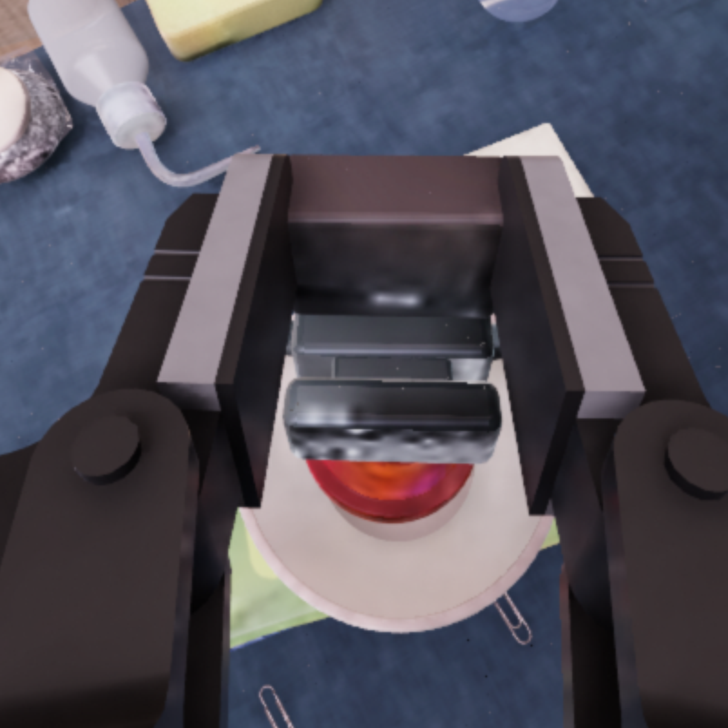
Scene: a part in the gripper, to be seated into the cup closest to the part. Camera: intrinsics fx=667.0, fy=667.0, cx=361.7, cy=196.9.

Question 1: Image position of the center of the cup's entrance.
(395, 437)

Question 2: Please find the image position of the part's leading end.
(389, 434)

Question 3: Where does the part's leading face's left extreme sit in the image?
(304, 432)

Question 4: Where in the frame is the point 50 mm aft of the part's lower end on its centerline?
(392, 305)

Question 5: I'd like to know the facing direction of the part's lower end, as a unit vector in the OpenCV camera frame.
[0.02, 0.67, 0.74]

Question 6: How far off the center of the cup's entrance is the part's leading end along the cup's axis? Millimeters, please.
Unclear when looking along the axis: about 0 to 17 mm. A side view would help.

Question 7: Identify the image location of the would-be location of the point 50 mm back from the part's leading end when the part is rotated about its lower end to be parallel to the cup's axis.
(378, 409)

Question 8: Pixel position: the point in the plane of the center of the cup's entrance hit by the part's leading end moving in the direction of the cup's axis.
(390, 436)

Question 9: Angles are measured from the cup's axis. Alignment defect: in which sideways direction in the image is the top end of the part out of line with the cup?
Right

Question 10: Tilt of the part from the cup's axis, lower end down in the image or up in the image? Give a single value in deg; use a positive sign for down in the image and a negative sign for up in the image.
19

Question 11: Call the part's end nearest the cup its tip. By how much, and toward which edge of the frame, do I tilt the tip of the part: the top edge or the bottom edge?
19° toward the top edge
